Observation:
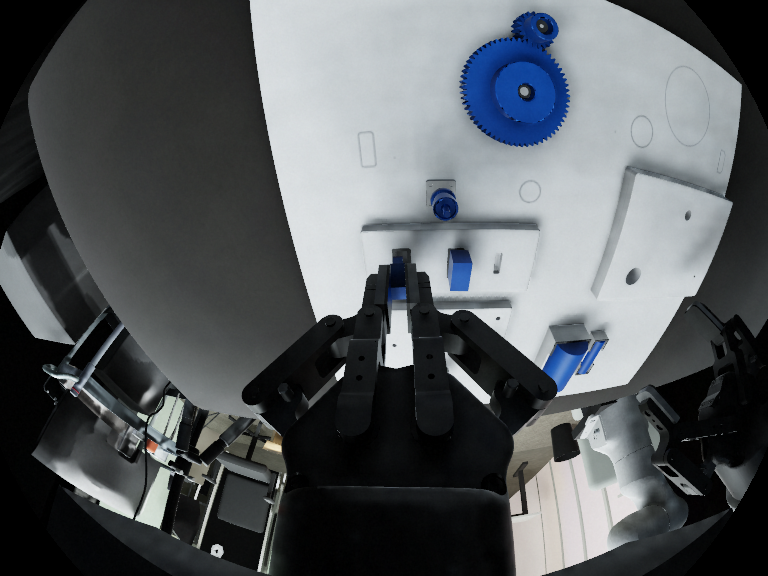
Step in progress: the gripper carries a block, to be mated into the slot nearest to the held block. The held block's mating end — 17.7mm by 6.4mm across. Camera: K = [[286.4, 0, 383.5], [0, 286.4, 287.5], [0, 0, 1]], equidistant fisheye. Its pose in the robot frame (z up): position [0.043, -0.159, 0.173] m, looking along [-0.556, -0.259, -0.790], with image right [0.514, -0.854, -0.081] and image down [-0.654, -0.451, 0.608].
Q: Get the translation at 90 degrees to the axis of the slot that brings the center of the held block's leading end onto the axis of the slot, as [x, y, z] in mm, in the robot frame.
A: [2.6, -1.0, 0.0]
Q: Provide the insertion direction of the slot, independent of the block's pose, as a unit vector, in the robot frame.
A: [0.00, 0.00, -1.00]
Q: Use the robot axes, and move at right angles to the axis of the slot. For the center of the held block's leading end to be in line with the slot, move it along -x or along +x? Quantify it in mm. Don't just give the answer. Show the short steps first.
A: Move right ≈ 2.1 mm, along [0.50, -0.87, 0.00]
Move to the far side ≈ -1.8 mm, along [-0.87, -0.50, 0.00]
x: 2.1 × 0.5 + -1.8 × -0.87 = 2.6 mm
Answer: +x, 2.6 mm
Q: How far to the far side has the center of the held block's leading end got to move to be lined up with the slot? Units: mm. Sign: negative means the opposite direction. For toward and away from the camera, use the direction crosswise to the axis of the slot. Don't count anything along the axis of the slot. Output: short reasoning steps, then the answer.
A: Leading end at [398, 267], slot at [402, 264]
Gap along the axis ≈ 1.8 mm
Pushed straight in, it lands at [398, 266]
Its miss has a component of 2.2 px to the far side
Scale that way ≈ 1.28 px/mm
Offset = 2.2 / 1.28 = 1.7 mm
Answer: -1.7
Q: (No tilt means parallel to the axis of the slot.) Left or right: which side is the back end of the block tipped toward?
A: Right
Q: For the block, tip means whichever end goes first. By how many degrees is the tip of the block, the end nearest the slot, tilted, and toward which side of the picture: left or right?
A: 3° to the left
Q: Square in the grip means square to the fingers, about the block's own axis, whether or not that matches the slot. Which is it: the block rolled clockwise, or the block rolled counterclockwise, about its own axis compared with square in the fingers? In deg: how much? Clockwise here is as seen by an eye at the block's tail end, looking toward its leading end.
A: 0°
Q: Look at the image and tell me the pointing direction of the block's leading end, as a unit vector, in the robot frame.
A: [0.02, 0.06, -1.00]
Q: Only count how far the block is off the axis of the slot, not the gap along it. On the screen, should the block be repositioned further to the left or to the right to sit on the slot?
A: It should be repositioned further to the right.
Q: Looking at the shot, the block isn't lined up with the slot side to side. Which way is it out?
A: Left
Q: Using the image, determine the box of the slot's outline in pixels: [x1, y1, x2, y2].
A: [395, 251, 407, 276]
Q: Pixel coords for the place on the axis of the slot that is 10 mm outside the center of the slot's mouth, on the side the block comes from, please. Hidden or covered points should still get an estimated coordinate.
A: [401, 272]
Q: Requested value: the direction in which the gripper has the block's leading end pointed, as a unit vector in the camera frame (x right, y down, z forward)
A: [0.04, -0.64, 0.76]
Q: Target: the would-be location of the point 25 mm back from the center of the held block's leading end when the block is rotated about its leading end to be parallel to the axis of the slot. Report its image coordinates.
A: [396, 291]
